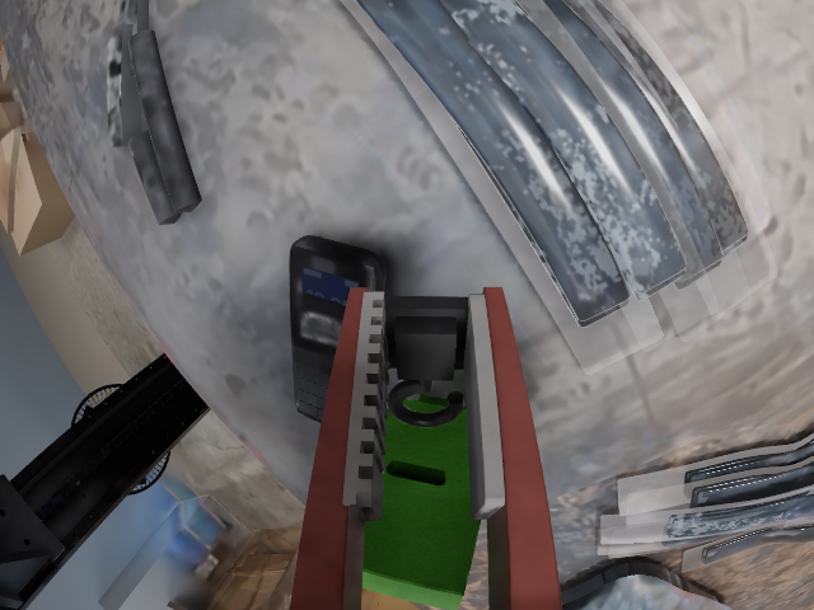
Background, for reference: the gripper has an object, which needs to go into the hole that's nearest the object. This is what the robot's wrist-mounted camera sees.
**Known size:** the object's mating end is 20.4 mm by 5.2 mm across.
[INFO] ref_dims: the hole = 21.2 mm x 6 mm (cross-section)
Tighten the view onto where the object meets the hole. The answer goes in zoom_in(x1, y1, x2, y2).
zoom_in(240, 220, 560, 540)
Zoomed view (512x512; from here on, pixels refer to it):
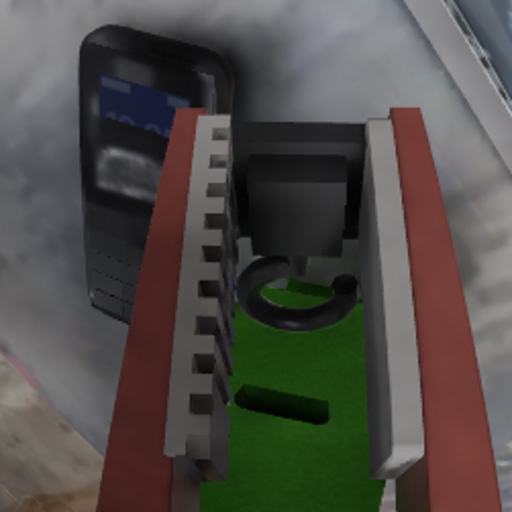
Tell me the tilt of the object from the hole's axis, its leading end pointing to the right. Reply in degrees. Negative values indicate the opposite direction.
-1
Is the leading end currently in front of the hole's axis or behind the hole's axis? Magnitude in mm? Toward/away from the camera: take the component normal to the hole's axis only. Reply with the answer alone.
0 mm
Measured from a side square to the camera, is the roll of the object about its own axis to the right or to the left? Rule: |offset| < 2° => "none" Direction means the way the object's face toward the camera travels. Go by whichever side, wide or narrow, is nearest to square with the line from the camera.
none
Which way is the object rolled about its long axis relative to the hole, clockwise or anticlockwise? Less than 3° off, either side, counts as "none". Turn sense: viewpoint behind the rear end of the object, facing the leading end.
Anticlockwise
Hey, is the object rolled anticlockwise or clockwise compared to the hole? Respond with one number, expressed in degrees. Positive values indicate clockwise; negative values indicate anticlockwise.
-13
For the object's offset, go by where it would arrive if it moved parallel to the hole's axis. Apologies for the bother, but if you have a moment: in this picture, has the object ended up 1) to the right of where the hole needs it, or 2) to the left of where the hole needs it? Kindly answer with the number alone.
1
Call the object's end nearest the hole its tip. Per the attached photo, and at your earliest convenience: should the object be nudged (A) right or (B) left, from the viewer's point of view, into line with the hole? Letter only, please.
B
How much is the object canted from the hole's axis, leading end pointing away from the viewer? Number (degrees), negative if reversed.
+2
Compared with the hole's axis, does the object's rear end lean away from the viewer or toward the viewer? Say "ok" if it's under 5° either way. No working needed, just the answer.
ok
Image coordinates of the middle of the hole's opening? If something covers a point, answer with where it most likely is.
[282, 404]
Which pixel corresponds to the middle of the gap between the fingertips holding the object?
[298, 158]
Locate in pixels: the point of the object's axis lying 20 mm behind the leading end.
[297, 255]
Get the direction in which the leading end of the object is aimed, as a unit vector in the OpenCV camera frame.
[0.03, 0.77, 0.64]
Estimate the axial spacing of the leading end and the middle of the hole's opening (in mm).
29
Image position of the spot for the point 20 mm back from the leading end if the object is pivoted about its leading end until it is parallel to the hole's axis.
[294, 252]
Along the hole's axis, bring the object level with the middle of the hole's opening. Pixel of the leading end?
[298, 404]
